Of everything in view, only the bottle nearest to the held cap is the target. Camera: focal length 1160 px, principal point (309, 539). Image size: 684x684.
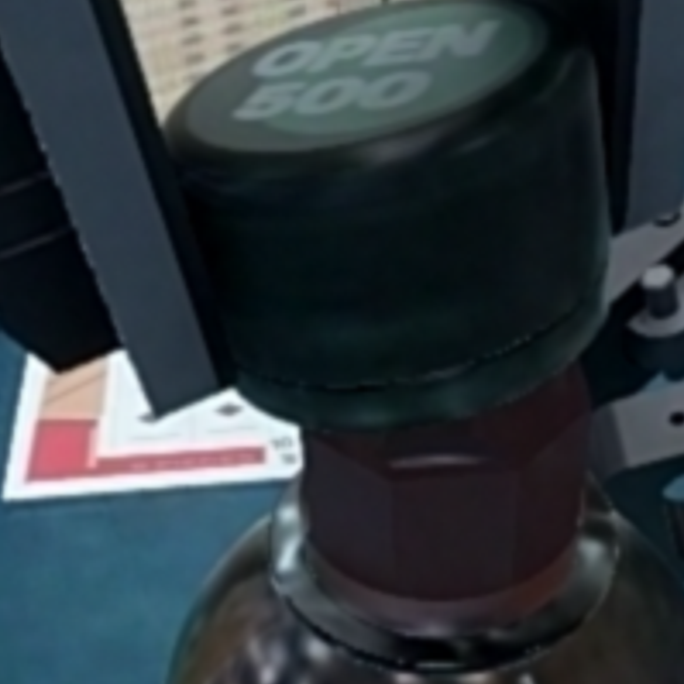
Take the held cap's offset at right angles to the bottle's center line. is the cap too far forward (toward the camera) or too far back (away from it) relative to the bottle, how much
too far forward, 1.0 mm
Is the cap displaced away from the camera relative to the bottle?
No
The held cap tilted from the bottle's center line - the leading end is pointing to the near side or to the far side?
near side
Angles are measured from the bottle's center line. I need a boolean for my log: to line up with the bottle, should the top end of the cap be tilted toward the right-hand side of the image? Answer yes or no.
yes
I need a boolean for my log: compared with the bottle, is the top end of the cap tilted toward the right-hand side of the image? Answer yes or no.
no
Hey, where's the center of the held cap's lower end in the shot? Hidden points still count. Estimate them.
(411, 316)
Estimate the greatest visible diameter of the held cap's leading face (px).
397 px
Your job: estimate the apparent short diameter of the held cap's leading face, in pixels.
201 px
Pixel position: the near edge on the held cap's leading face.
(408, 432)
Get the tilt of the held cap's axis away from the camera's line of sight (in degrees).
60°
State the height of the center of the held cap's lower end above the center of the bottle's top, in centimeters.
0.70 cm
